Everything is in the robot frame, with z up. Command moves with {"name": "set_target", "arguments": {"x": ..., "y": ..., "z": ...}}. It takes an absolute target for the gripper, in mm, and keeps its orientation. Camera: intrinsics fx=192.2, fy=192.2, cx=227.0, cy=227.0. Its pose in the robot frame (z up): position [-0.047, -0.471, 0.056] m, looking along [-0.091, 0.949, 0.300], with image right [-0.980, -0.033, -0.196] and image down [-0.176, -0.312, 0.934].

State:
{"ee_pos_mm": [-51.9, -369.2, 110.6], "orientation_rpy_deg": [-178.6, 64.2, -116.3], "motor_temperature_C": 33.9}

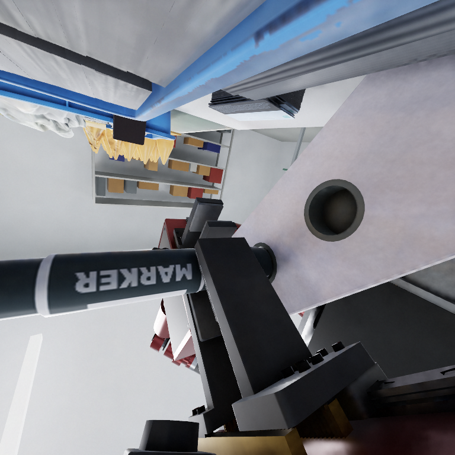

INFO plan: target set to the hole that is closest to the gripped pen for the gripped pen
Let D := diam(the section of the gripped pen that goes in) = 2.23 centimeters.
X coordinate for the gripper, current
-51.9 mm

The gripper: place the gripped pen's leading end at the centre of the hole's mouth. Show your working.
Now at [-51.9, -369.2, 110.6]
Move by [-1.3, 2.2, 1.5]
x: -51.9 - 1.3 = -53.2
y: -369.2 + 2.2 = -367.0
z: 110.6 + 1.5 = 112.1
Final answer: {"name": "set_target", "arguments": {"x": -53.2, "y": -367.0, "z": 112.1}}
